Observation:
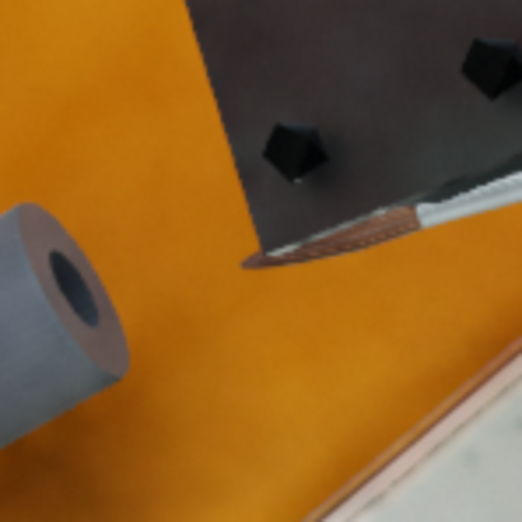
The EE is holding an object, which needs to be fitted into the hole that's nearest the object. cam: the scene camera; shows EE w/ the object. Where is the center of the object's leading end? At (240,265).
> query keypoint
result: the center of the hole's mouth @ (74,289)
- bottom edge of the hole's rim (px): (97,328)
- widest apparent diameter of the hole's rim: 89 px
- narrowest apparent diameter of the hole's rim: 25 px
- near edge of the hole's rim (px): (63,295)
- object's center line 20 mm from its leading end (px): (432,206)
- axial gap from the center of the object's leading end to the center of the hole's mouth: 16.1 mm
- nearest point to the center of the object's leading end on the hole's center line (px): (208,210)
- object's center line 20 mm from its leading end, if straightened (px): (412,166)
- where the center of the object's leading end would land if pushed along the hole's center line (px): (106,343)
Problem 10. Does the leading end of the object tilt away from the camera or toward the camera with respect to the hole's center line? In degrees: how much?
toward, 3 degrees
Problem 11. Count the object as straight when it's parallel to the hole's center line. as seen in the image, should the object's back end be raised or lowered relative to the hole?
it should be raised.
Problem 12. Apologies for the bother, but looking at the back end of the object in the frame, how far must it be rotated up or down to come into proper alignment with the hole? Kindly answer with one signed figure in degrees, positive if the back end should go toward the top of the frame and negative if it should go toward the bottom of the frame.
+13°
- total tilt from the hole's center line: 13 degrees
